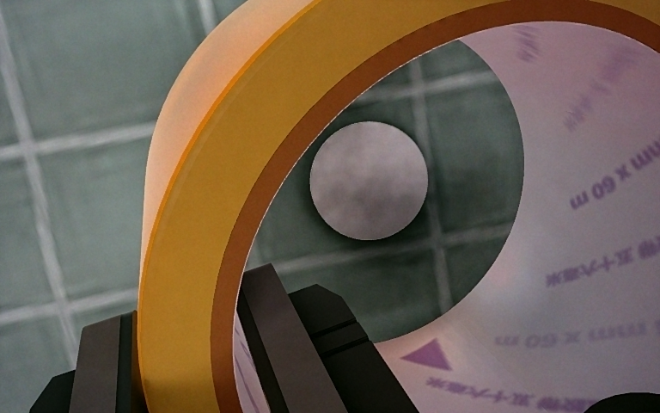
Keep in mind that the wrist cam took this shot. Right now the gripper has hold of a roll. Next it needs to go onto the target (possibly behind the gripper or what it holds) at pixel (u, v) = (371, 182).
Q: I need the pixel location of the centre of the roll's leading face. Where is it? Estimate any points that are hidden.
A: (373,195)
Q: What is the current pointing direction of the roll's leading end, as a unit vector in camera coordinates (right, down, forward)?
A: [-0.27, -0.31, 0.91]
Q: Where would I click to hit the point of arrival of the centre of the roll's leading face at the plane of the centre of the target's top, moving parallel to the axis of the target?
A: (364,188)
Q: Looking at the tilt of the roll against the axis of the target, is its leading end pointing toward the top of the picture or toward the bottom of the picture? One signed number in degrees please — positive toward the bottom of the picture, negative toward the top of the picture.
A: -10
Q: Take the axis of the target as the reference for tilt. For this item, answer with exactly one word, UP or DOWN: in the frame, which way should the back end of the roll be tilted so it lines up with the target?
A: UP
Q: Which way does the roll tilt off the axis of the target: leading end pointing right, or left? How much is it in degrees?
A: left, 11 degrees
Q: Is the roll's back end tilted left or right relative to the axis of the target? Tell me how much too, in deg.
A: right, 11 degrees
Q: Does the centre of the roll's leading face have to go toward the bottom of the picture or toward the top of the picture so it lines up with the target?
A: up
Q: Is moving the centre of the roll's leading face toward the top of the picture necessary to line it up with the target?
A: yes
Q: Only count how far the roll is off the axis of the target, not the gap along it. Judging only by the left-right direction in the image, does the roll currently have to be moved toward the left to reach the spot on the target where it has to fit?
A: No
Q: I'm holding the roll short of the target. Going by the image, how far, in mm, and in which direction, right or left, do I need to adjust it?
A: 1.6 mm, right
